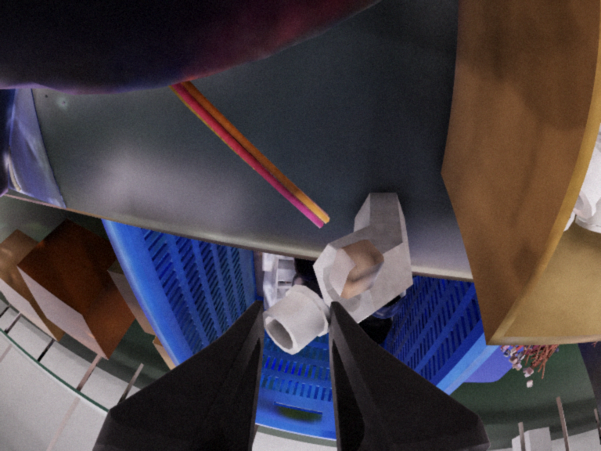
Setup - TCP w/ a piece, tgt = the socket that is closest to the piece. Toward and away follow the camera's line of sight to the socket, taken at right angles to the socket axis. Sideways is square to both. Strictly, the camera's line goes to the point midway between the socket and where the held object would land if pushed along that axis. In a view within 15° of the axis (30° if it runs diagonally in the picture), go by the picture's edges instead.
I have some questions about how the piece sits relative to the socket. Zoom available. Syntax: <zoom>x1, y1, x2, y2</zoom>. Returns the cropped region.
<zoom>230, 240, 380, 390</zoom>
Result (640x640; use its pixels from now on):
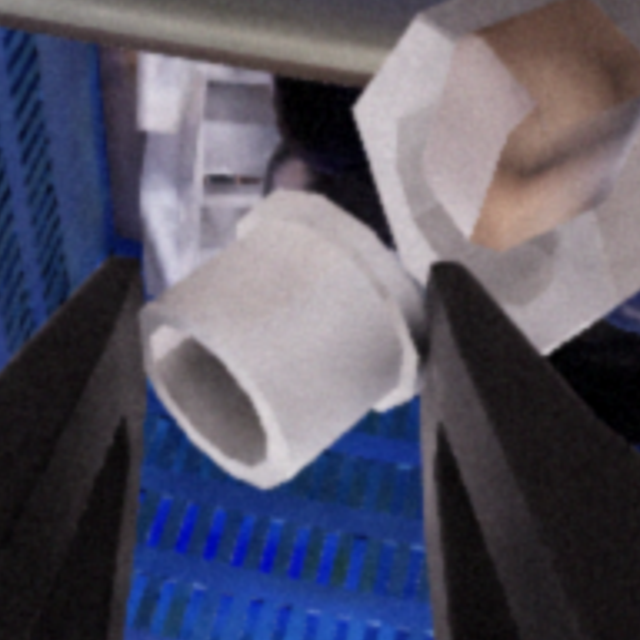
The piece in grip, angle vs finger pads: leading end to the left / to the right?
right
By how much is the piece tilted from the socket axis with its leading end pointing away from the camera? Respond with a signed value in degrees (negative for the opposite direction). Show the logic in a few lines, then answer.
Leading end at (340, 295)
10 mm back along its center line: (265, 353)
If it were straight, that would be at (253, 341)
The difference has a component of 3.0 px nearer to the camera
At about 4.01 px/mm, that's 3.0 / 4.01 = 0.7 mm
Its tail end leans asin(0.7 / 10) = 4° that way, so its leading end points further from the camera
Answer: 4
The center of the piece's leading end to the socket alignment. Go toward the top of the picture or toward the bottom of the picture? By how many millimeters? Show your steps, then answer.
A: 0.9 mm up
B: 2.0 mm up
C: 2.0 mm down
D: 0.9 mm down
Leading end at (340, 295), socket at (471, 200)
Gap along the axis ≈ 18.3 mm
Pushed straight in, it lands at (480, 217)
Its miss has a component of 19.2 px toward the bottom of the picture
Scale that way ≈ 9.67 px/mm
Offset = 19.2 / 9.67 = 2.0 mm
Answer: B
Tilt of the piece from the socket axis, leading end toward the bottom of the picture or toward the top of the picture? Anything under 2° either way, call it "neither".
up
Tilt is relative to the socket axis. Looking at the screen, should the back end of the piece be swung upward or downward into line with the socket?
upward
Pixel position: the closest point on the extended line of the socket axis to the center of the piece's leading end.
(330, 277)
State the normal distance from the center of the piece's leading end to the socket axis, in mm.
2.0 mm
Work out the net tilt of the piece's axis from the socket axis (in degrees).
10°
